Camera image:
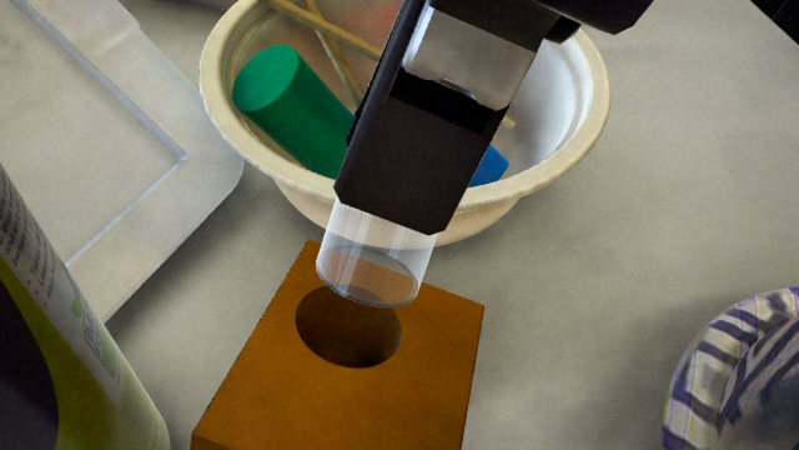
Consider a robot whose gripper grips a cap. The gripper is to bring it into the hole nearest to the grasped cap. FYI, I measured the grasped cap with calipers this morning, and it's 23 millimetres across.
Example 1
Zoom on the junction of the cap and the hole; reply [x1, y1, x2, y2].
[260, 180, 470, 390]
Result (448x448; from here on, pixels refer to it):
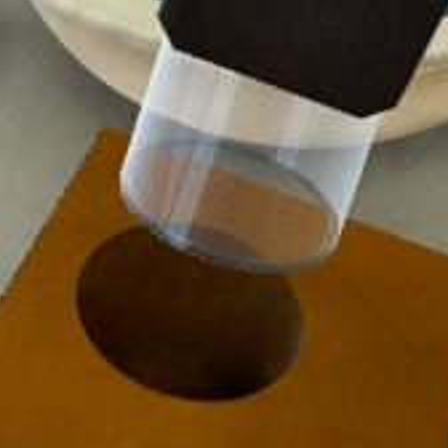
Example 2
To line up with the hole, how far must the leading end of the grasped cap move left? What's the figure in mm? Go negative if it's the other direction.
0
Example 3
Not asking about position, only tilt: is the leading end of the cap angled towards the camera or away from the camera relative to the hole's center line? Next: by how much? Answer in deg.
11° towards
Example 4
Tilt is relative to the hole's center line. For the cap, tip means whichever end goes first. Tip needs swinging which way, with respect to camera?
Away from the camera.
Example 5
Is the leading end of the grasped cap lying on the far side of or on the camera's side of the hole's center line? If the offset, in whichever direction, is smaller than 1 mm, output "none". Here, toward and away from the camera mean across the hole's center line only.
Far side
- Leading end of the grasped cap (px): (231, 202)
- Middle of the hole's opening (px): (191, 306)
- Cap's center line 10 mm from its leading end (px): (258, 119)
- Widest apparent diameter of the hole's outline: 232 px
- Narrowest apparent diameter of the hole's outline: 172 px
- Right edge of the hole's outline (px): (301, 343)
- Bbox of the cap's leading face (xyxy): [120, 140, 338, 272]
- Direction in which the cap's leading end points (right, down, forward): [-0.29, 0.85, 0.43]
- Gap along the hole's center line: 14 mm
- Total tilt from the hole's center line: 11°
